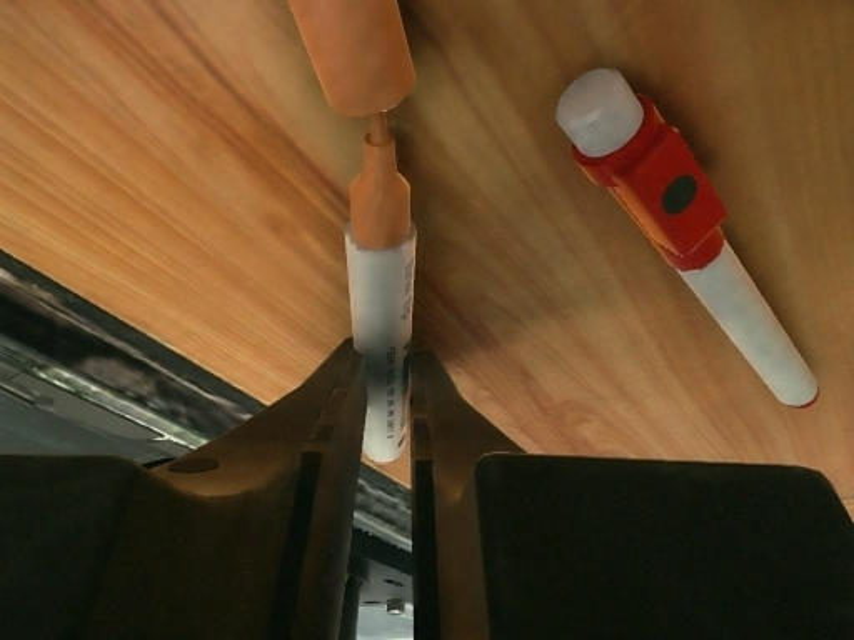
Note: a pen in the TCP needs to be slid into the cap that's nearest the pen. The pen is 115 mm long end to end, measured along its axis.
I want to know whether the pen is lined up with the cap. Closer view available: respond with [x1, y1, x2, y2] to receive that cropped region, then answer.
[230, 0, 550, 320]
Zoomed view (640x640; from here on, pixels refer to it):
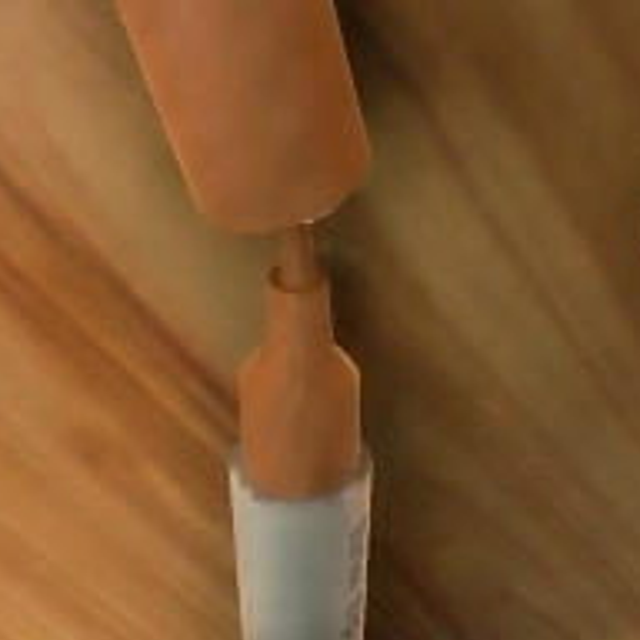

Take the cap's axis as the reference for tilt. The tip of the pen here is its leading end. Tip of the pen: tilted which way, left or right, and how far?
15° to the right

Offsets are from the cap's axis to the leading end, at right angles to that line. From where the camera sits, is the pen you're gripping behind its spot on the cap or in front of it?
Behind

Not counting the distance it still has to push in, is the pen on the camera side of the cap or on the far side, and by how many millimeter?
On the far side, 2.1 mm.
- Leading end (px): (297, 219)
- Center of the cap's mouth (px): (283, 180)
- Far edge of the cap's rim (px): (270, 140)
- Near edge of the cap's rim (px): (297, 223)
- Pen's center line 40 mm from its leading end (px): (302, 573)
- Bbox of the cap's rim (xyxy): [208, 133, 358, 230]
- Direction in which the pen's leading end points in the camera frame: [0.05, -0.60, -0.79]
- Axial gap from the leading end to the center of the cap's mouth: 4.7 mm
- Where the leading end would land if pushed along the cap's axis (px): (279, 163)
